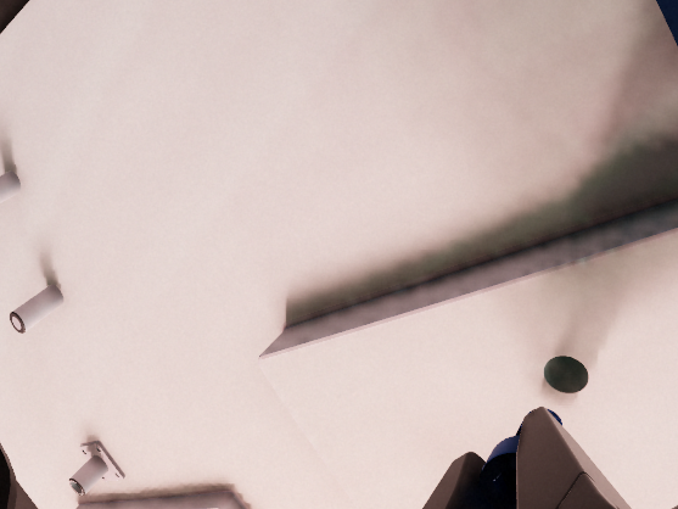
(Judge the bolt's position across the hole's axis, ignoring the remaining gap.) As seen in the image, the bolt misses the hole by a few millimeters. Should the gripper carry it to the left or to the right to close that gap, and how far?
To the right, 0.7 mm
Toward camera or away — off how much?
9.8 mm away from the camera.
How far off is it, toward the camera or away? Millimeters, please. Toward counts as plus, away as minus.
-9.8 mm
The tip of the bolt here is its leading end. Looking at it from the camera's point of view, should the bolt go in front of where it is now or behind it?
front
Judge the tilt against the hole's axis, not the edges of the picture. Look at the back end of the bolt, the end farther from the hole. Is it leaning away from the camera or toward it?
Toward it
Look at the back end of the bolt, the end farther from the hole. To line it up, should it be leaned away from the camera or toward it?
Away
